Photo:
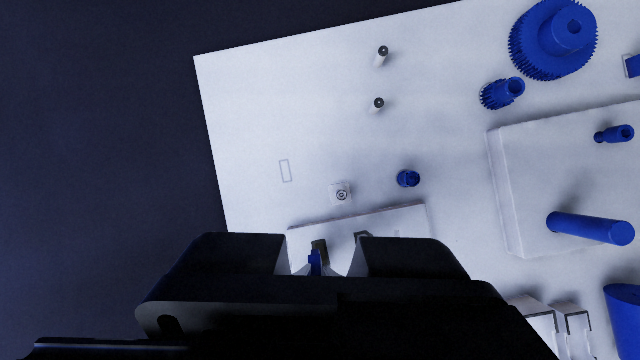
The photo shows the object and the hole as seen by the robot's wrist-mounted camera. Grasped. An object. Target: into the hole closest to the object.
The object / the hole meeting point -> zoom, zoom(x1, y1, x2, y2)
zoom(260, 210, 360, 310)
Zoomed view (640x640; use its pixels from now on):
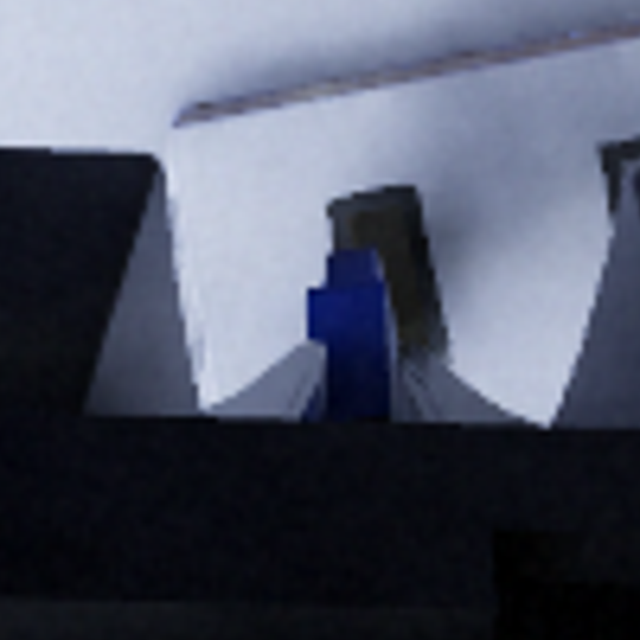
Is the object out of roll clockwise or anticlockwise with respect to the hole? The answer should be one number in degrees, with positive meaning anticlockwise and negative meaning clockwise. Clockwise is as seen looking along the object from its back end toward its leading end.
-1
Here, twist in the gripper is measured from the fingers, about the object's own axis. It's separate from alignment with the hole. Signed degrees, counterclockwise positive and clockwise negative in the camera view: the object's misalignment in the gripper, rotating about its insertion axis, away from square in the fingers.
12°
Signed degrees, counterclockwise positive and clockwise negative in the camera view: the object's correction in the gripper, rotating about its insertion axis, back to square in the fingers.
-12°
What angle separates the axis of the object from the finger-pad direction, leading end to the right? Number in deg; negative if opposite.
1
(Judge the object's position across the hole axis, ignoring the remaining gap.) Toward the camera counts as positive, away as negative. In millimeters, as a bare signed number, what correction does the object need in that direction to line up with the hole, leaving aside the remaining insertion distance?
2.9
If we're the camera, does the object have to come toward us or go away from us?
toward us
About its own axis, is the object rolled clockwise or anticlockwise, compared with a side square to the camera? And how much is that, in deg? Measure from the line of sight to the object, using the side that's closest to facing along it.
Anticlockwise, 12 deg
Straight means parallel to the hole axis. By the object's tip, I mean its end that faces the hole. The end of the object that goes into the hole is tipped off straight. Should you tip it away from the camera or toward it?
away
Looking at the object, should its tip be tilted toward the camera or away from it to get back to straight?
away
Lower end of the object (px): (363, 314)
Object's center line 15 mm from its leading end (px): (360, 391)
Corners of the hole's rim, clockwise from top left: (345, 214), (402, 203), (431, 352), (373, 363)
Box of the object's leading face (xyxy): [325, 245, 401, 381]
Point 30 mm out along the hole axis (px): (385, 389)
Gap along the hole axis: 3.1 mm
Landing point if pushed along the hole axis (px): (364, 304)
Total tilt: 12 deg
